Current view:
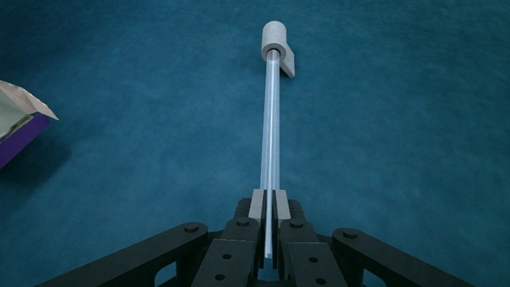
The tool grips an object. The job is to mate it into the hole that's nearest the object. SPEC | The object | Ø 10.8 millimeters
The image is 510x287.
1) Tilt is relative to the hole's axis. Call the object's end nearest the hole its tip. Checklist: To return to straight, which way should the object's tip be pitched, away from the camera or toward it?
The tip should be pitched 5° toward the camera.
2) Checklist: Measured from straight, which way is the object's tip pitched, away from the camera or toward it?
The tip is pitched 5° away from the camera.
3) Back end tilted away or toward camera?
toward
